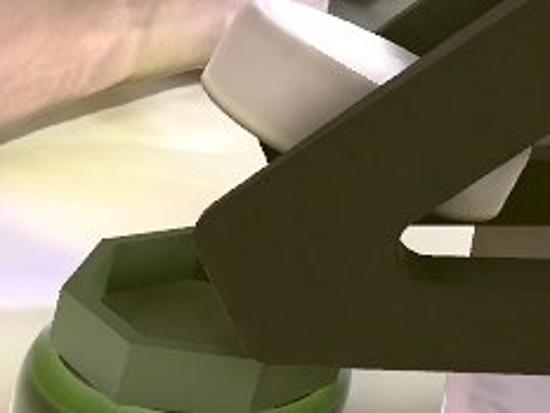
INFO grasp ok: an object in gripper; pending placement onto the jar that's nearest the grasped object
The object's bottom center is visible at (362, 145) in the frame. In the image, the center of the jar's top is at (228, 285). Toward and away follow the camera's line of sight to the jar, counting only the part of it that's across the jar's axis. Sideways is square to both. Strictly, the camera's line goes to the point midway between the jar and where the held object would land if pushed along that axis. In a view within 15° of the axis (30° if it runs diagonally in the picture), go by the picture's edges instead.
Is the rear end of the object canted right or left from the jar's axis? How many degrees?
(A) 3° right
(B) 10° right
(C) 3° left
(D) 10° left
B
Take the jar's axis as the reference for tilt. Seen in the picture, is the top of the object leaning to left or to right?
right
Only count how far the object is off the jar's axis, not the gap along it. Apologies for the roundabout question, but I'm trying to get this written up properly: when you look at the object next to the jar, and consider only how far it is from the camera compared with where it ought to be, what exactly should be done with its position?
Move it closer to the camera
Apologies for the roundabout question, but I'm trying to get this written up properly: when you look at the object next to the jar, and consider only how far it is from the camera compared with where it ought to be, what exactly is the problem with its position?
It's too far from the camera
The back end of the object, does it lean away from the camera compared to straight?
Yes
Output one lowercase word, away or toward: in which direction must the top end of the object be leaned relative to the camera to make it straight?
toward
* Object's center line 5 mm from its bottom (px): (384, 105)
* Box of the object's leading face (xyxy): [197, 71, 497, 223]
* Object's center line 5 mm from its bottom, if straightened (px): (376, 103)
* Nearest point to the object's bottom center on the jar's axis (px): (271, 135)
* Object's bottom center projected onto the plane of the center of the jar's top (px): (320, 283)
